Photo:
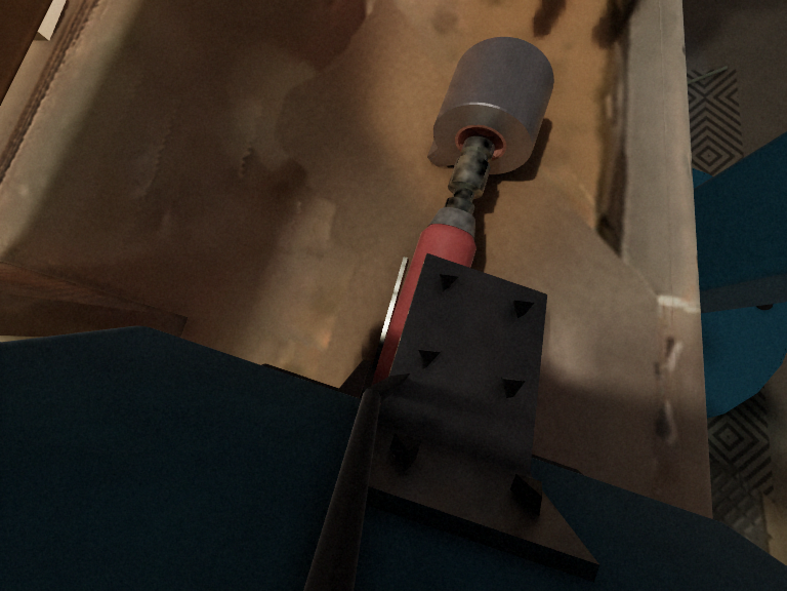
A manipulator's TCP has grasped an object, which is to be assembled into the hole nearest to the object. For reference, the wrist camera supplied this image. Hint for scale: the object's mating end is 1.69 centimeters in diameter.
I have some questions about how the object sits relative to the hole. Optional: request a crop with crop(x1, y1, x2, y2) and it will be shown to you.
crop(360, 60, 560, 260)
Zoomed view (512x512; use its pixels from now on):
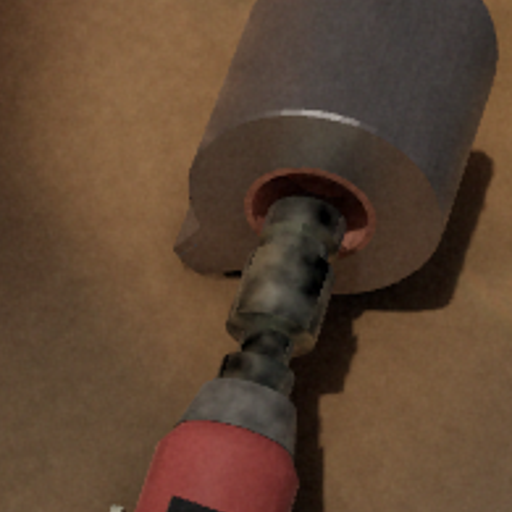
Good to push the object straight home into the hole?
Not yet. Swing the object's rear end 4° nearer to the camera, pivoting on its leading end. Move the object 2 mm further from the camera. Then guide it straight in.
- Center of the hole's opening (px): (308, 217)
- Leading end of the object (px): (307, 217)
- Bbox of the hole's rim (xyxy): [251, 173, 368, 255]
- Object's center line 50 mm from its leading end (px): (226, 466)
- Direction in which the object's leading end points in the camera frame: [0.32, -0.95, 0.05]
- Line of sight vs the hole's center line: 54°
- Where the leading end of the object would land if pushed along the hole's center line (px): (310, 208)
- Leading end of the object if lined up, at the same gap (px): (305, 225)
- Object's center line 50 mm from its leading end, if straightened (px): (221, 458)
